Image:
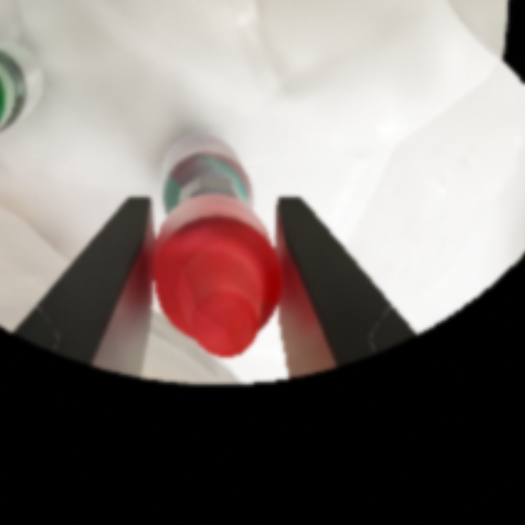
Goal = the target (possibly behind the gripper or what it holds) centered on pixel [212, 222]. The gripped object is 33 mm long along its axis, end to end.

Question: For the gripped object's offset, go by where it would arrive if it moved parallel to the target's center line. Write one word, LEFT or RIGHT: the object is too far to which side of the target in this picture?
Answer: LEFT
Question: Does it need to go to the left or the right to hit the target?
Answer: right
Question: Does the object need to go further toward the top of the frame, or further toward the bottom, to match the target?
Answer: Further toward the bottom
